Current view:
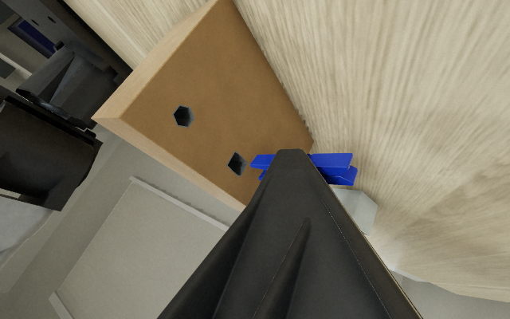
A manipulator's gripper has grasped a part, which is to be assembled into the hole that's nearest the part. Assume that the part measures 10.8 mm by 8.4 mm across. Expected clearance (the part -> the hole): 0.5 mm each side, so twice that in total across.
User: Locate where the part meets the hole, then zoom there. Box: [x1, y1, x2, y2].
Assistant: [190, 80, 330, 220]
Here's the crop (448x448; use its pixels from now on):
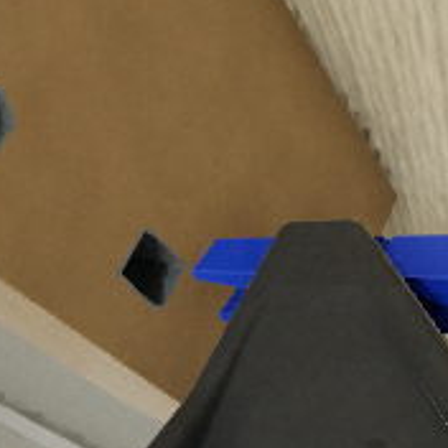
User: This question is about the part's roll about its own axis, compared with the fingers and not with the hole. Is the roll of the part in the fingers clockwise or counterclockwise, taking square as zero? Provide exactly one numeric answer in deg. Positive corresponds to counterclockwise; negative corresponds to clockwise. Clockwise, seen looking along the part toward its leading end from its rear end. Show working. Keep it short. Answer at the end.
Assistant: Across its leading end, its midline runs from (202,253) to (233,305)
Square in the fingers, that would run from (198,261) to (237,297)
So it's rolled about 17° clockwise
Answer: -17
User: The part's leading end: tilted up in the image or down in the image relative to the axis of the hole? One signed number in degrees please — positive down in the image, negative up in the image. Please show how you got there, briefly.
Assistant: Leading end at (218,280)
30 mm back along its center line: (398,283)
If it were straight, that would be at (394,316)
The difference has a component of 33.5 px up in the image
At about 7.97 px/mm, that's 33.5 / 7.97 = 4.2 mm
Its rear end leans asin(4.2 / 30) = 8° that way, so its leading end points down in the image
Answer: 8
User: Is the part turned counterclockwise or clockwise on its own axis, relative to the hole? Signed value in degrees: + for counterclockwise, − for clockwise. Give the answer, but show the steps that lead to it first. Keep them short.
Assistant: Across its leading end, its midline runs from (202,253) to (233,305)
Matched to the hole, that would run from (198,261) to (237,297)
So it's rolled about 17° clockwise
Answer: -17
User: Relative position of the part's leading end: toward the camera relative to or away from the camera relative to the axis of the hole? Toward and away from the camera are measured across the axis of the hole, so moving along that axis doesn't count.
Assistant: Toward
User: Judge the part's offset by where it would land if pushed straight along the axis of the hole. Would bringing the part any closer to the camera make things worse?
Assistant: Yes
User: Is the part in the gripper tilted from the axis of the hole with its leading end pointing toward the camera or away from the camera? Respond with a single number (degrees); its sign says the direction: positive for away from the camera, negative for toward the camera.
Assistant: 0
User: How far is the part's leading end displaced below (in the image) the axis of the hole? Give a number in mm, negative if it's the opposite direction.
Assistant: -0.6
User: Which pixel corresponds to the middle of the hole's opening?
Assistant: (153,269)
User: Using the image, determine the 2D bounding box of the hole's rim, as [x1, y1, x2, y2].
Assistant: [119, 229, 184, 309]
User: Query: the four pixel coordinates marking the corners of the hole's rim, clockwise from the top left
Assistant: (146,229), (184,264), (160,309), (119,275)
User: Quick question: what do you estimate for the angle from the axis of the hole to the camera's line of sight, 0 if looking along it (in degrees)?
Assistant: 43
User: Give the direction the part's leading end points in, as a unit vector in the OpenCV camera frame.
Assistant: [-0.75, 0.01, 0.67]
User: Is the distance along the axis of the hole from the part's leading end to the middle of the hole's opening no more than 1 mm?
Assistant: No
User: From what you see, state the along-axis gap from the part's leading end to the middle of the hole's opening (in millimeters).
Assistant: 17.8
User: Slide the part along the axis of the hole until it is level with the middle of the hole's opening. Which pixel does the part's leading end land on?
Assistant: (143,264)
